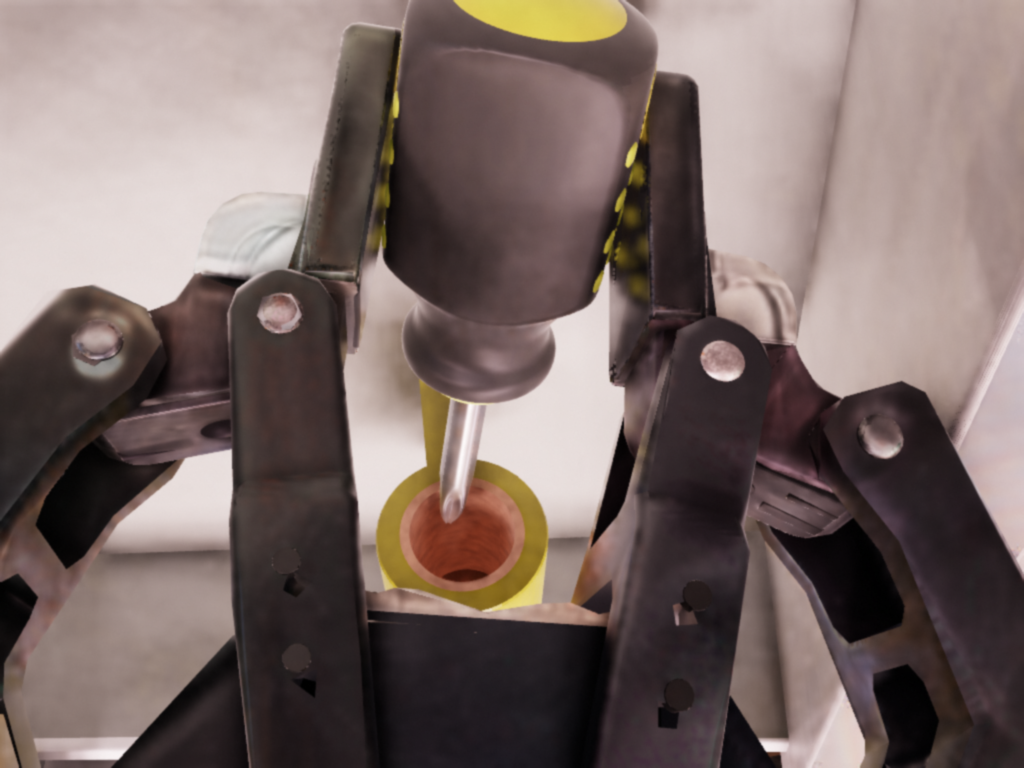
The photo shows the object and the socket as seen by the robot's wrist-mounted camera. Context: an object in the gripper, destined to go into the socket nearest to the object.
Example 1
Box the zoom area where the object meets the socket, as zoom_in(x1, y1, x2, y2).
zoom_in(270, 270, 760, 760)
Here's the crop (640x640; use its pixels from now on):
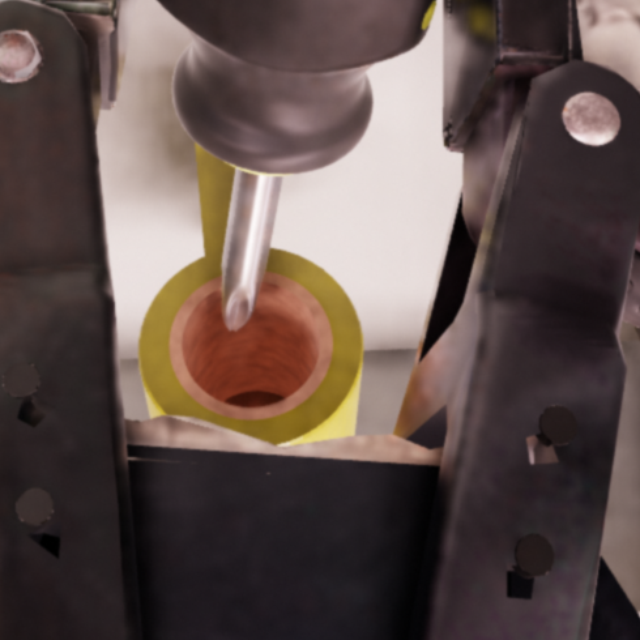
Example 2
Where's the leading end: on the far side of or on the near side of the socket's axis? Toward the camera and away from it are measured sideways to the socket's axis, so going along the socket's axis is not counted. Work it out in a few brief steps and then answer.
Leading end at (232, 327), socket at (251, 342)
Gap along the axis ≈ 0.5 mm
Pushed straight in, it lands at (232, 329)
Its miss has a component of 14.5 px to the far side
Scale that way ≈ 6.36 px/mm
Offset = 14.5 / 6.36 = 2.3 mm
Answer: Far side
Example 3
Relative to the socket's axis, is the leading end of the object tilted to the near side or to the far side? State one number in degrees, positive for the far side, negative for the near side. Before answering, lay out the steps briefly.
If it were straight, the object would be seen about 26° from end-on
It's seen about 39° from end-on
Its back end leans 39 - 26 = 13° to the far side, so its leading end points to the near side
Answer: -13
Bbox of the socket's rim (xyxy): [182, 281, 319, 407]
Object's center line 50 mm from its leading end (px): (279, 58)
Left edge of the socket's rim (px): (181, 347)
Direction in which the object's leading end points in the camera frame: [-0.15, 0.72, 0.67]
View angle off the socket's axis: 26°
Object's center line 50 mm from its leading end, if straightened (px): (217, 126)
